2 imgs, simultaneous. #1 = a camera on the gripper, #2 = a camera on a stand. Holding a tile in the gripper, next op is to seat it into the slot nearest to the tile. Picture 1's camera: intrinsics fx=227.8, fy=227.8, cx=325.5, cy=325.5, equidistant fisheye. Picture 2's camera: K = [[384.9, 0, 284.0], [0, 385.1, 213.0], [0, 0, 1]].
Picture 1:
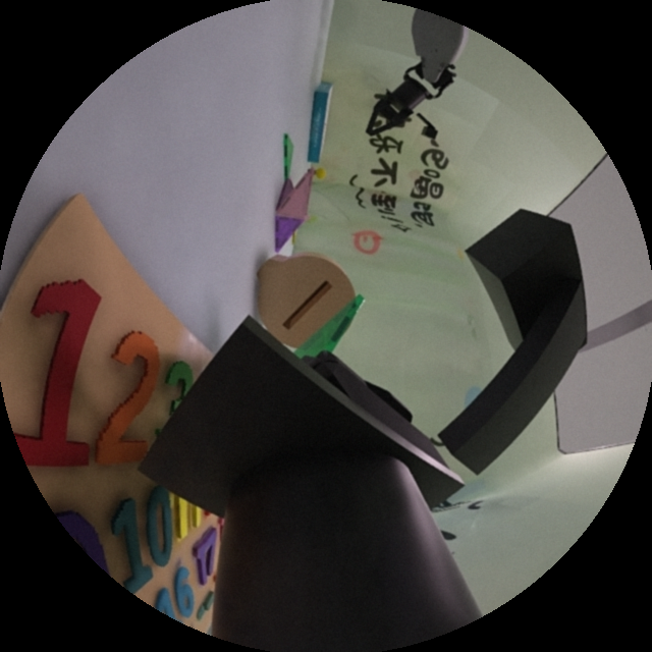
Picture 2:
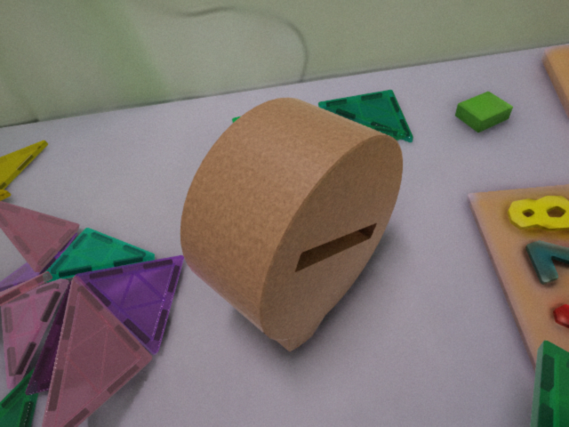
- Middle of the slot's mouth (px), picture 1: (306, 306)
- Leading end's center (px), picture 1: (326, 326)
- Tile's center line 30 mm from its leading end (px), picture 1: (326, 346)
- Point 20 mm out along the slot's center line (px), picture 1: (305, 311)
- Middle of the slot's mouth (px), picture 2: (341, 244)
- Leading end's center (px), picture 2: (536, 389)
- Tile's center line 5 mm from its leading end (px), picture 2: (552, 399)
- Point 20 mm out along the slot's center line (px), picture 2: (374, 264)
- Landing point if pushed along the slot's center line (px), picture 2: (317, 248)
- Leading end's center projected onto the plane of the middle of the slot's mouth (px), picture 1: (324, 293)
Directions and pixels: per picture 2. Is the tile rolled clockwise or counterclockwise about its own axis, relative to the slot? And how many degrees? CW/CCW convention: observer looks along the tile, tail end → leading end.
Clockwise, 1°
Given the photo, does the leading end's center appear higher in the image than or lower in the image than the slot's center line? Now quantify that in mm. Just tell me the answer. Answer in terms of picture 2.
Lower, 8.0 mm
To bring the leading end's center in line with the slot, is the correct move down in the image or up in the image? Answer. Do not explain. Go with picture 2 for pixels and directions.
Up
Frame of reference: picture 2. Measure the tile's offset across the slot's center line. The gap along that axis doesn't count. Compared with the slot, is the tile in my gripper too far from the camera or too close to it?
It's too close to the camera.
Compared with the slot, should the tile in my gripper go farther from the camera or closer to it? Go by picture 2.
It should go farther from the camera.
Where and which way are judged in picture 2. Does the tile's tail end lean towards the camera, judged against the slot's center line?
No
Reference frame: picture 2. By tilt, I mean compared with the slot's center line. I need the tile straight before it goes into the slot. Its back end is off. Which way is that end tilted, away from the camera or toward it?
Away from the camera.
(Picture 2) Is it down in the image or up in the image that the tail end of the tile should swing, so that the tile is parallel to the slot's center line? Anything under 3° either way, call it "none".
none
